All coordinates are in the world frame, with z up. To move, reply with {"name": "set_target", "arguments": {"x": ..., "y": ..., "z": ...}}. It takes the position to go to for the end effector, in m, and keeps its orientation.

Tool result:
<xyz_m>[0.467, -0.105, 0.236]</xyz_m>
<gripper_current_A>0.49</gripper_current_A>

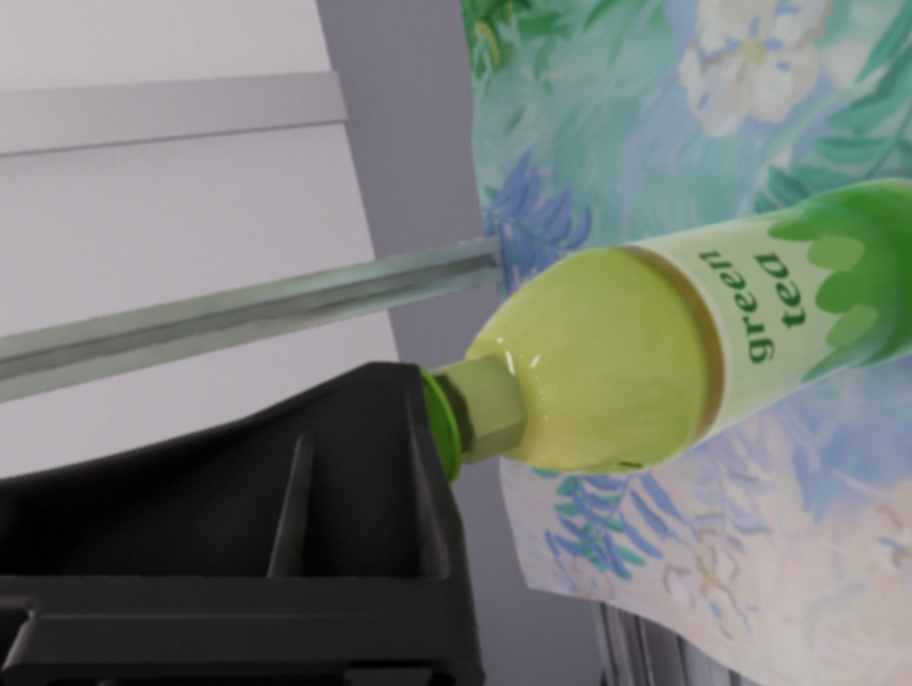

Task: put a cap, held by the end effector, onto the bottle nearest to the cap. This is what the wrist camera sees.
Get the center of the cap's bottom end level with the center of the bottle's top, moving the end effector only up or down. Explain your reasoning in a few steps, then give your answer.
Now at [0.467, -0.105, 0.236]
Move by [0.000, 0.000, -0.008]
x: 0.467 + 0.000 = 0.467
y: -0.105 + 0.000 = -0.105
z: 0.236 - 0.008 = 0.228
So: {"name": "set_target", "arguments": {"x": 0.467, "y": -0.105, "z": 0.228}}
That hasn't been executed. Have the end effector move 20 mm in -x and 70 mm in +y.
{"name": "set_target", "arguments": {"x": 0.447, "y": -0.035, "z": 0.236}}
